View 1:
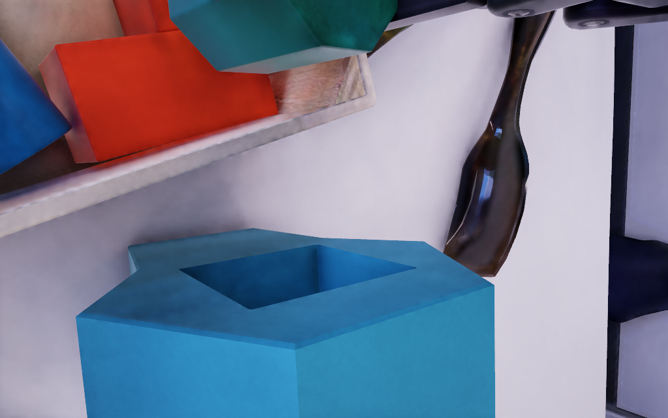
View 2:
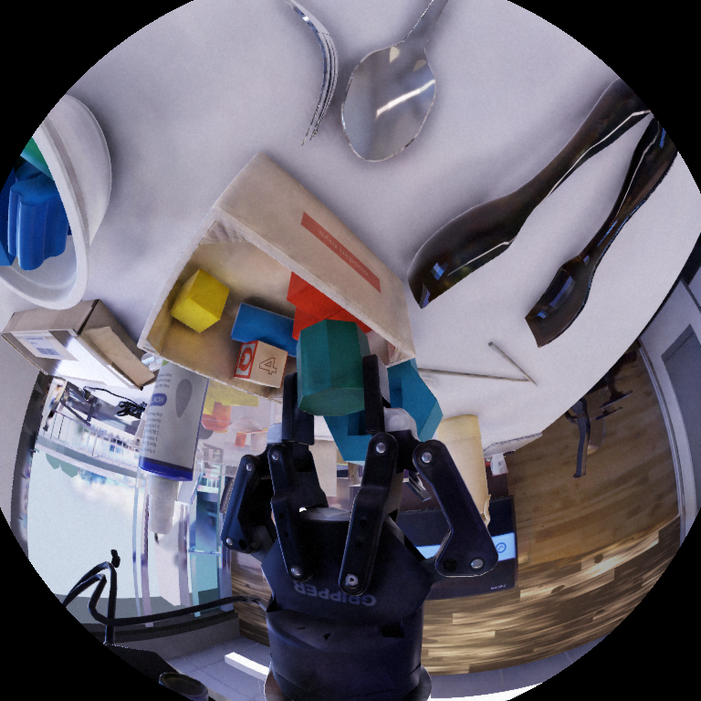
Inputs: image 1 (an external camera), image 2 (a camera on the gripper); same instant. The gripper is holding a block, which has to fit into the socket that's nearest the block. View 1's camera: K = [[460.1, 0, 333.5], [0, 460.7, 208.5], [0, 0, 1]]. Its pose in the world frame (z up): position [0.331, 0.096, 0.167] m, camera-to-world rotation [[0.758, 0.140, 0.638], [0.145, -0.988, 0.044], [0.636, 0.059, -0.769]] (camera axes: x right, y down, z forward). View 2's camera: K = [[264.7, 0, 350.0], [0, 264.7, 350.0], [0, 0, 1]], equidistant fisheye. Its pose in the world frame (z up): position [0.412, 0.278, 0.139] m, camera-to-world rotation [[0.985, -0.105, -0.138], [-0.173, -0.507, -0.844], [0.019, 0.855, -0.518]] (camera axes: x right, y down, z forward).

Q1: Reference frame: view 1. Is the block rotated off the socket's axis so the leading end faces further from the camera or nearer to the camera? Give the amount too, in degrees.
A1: further, 3.0°
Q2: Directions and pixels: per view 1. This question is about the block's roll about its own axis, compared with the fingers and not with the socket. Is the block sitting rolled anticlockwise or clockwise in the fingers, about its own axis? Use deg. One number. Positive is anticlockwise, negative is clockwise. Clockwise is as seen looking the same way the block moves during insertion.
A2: 5.9
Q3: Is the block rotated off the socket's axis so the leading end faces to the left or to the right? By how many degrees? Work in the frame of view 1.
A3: right, 1.0°
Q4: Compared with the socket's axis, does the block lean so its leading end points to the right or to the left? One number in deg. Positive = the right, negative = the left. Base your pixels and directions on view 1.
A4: 1.0
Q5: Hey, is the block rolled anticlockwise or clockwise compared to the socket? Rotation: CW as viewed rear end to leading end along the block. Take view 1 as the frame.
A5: anticlockwise
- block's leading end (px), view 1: [288, 62]
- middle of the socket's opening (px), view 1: [292, 268]
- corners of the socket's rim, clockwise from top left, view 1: [177, 269], [317, 244], [417, 267], [250, 310]
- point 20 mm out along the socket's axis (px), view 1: [287, 188]
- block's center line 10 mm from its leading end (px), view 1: [285, 18]
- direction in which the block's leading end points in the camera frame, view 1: [0.06, 0.98, 0.17]
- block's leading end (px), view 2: [350, 382]
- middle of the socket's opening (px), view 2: [374, 406]
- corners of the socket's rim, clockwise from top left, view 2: [350, 384], [401, 376], [403, 432], [347, 435]
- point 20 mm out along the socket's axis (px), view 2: [365, 398]
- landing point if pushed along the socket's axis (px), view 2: [377, 406]
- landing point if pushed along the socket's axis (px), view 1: [300, 266]
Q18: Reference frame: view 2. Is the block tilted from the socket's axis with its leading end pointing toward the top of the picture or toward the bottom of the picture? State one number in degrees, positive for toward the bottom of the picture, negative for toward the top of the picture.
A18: -2.0
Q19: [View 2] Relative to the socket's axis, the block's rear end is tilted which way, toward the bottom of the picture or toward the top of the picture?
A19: down
